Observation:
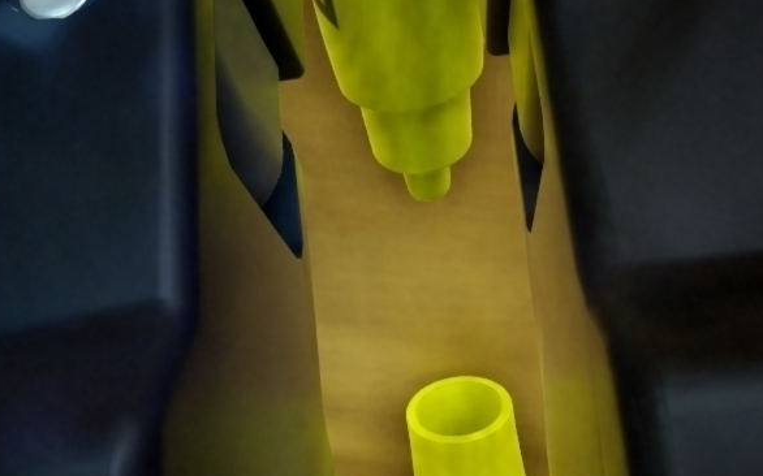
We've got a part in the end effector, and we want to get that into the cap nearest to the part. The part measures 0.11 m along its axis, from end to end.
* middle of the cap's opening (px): (458, 407)
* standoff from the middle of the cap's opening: 35 mm
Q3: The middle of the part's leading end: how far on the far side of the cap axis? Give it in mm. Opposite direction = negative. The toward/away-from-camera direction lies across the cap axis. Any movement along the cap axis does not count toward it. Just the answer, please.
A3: -2
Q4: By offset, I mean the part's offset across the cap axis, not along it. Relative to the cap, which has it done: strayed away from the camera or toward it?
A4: toward
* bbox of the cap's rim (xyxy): [415, 380, 502, 435]
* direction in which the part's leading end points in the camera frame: [0.15, 0.70, 0.70]
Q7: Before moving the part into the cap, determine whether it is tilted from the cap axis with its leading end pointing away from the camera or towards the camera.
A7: away
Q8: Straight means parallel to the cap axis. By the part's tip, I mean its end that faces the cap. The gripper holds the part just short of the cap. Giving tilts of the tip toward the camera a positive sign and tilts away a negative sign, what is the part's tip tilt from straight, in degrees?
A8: -19°
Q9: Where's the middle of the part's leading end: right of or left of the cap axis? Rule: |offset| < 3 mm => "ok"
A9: ok
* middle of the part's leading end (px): (431, 199)
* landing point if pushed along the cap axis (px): (464, 414)
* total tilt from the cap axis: 19°
